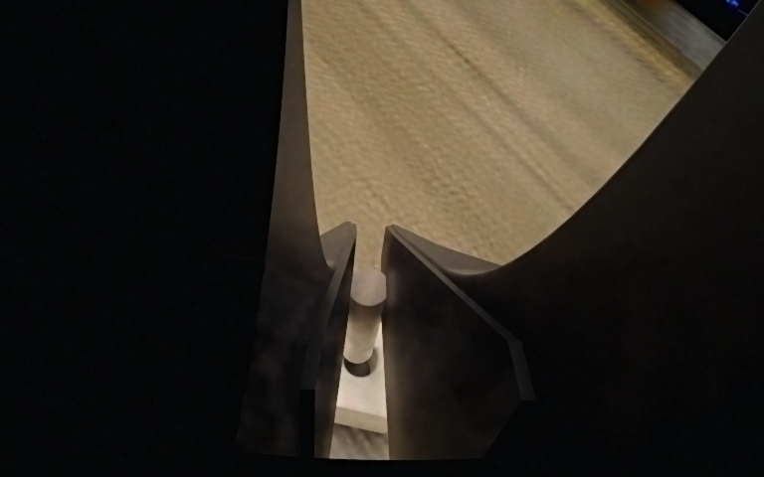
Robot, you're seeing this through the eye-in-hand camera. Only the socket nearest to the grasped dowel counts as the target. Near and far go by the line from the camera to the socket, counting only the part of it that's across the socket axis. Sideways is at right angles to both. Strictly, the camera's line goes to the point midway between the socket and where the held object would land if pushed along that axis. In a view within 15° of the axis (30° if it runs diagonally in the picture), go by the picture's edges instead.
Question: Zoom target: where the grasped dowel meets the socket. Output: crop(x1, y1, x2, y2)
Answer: crop(310, 310, 410, 410)
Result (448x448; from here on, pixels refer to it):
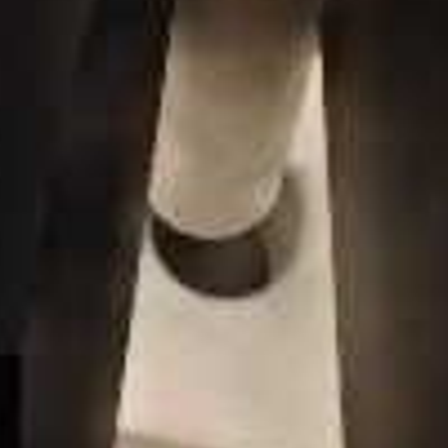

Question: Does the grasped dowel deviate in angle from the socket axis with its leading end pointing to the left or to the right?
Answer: right

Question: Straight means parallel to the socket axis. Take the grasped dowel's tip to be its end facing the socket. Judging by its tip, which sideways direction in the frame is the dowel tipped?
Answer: Right

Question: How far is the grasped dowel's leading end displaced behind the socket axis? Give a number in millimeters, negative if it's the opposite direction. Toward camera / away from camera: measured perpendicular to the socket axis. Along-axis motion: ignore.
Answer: +1.8

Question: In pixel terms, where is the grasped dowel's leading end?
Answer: (211, 172)

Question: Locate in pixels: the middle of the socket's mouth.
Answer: (227, 219)

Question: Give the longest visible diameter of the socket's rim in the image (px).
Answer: 160 px

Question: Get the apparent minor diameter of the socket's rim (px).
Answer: 155 px

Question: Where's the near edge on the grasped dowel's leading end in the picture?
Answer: (181, 233)

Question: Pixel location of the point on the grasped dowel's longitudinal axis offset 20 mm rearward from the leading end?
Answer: (229, 76)

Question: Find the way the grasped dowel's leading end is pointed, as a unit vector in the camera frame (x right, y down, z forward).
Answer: [-0.09, 0.45, 0.89]

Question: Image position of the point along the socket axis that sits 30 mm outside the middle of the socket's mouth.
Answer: (300, 81)

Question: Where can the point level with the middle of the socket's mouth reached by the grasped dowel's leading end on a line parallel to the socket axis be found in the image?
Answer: (208, 178)

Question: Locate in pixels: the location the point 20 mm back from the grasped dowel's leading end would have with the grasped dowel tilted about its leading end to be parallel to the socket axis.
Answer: (255, 79)
